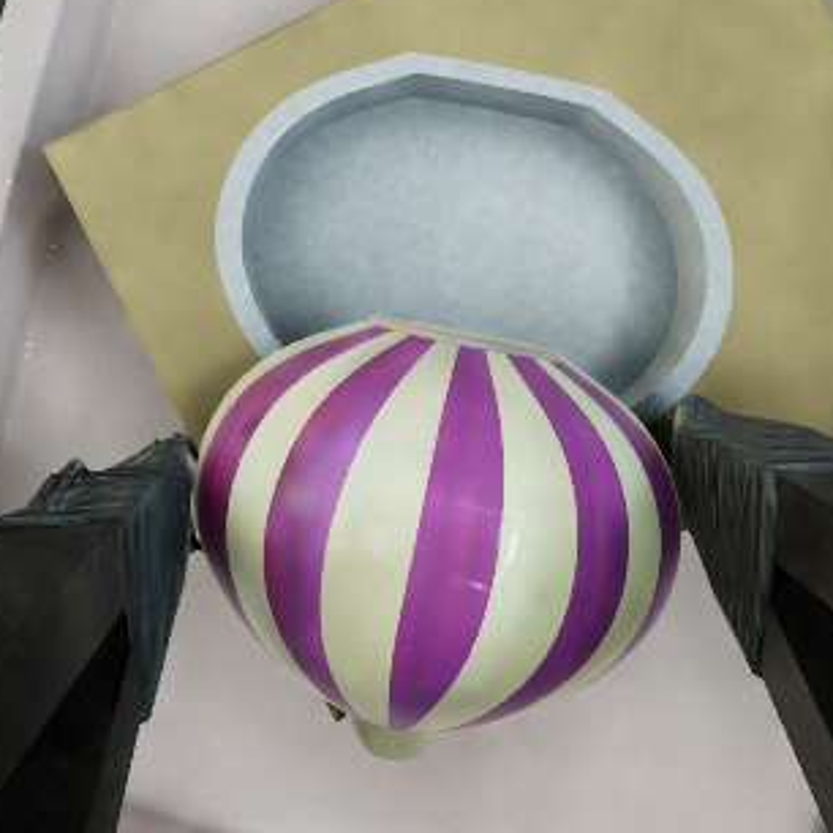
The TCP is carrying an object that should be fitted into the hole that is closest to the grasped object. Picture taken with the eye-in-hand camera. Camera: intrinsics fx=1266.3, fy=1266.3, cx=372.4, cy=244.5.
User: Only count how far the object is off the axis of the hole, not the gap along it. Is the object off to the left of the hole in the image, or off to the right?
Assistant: It's off to the left.

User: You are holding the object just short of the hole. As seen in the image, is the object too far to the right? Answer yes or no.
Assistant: No

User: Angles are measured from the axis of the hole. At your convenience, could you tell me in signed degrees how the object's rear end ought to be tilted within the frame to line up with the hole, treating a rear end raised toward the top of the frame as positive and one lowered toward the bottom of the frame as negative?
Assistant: +5°

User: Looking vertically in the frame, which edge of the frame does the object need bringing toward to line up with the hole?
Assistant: The top edge
